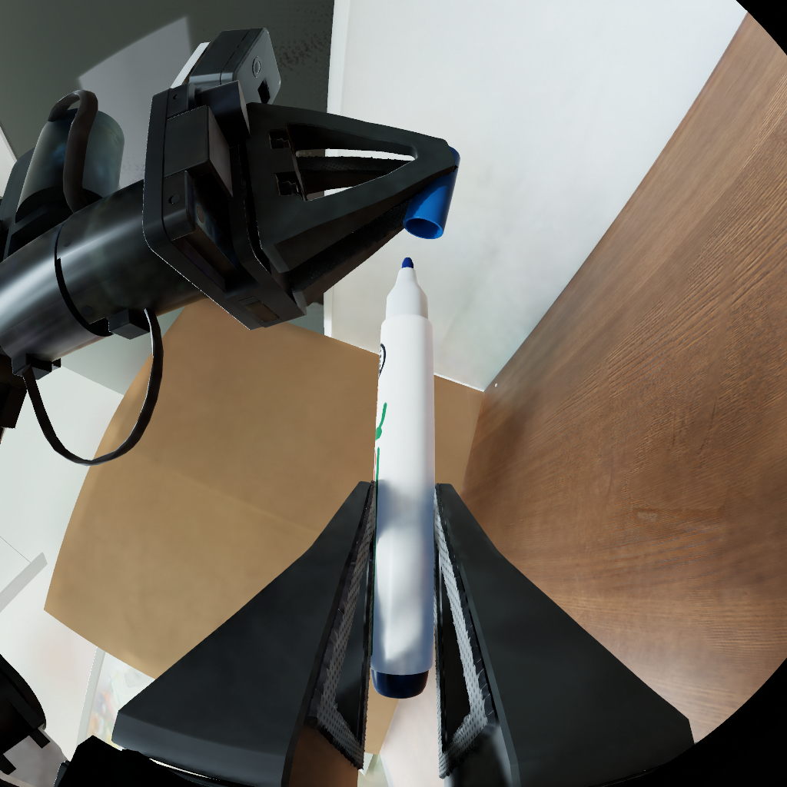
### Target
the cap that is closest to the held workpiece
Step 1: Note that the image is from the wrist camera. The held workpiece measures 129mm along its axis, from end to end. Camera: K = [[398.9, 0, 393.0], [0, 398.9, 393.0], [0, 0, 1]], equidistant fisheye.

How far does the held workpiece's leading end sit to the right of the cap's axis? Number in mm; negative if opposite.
-2.5
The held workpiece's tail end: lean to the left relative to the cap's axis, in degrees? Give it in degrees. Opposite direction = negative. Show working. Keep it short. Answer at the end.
Leading end at [407, 258]
50 mm back along its center line: [405, 397]
If it were straight, that would be at [368, 402]
The difference has a component of 33.5 px to the right
At about 3.42 px/mm, that's 33.5 / 3.42 = 9.8 mm
Its tail end leans asin(9.8 / 50) = 11° that way, so its leading end points to the left
Answer: -11
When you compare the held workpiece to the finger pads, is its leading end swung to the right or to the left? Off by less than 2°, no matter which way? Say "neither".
neither
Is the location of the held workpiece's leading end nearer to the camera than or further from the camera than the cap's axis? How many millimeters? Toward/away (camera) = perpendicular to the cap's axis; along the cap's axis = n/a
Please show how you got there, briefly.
Leading end at [407, 258], cap at [423, 228]
Gap along the axis ≈ 17.6 mm
Pushed straight in, it lands at [419, 215]
Its miss has a component of 11.2 px nearer to the camera
Scale that way ≈ 1.39 px/mm
Offset = 11.2 / 1.39 = 8.1 mm
Answer: Nearer, 8.1 mm
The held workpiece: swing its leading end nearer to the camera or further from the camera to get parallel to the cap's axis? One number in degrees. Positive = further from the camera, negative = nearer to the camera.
-17
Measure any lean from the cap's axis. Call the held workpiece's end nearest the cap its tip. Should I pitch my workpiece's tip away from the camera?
No.
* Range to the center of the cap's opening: 15.2 cm
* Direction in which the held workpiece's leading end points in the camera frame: [0.03, -0.93, 0.37]
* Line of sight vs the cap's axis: 60°
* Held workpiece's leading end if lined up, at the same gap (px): [412, 269]
